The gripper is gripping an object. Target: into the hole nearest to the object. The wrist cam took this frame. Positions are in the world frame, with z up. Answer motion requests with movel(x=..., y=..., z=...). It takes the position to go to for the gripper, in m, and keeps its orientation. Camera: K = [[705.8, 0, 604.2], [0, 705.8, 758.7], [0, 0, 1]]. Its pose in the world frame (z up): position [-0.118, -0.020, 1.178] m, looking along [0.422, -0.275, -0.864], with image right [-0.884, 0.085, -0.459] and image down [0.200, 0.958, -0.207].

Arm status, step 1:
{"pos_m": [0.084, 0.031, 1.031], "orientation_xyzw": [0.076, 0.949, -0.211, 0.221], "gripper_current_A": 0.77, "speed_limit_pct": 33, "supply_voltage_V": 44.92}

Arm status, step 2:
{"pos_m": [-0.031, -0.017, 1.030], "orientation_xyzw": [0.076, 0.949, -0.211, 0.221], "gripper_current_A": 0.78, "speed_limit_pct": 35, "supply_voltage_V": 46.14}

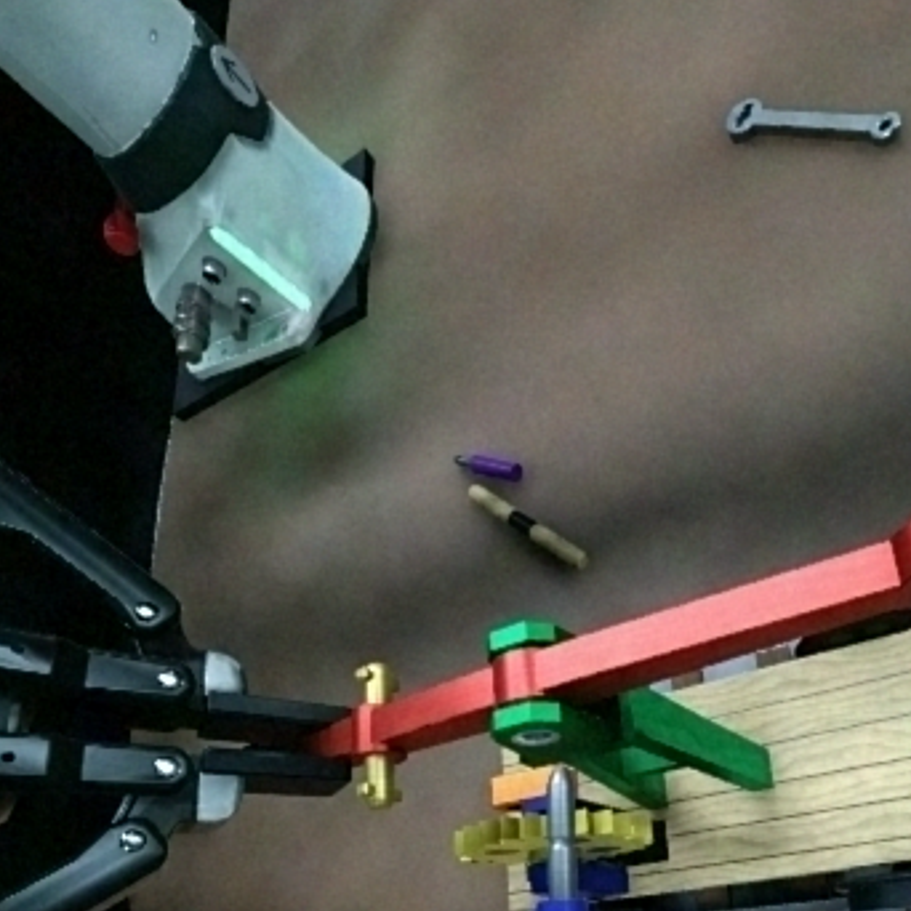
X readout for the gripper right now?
-0.031 m

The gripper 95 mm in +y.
movel(x=-0.031, y=0.078, z=1.030)

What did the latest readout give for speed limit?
35%
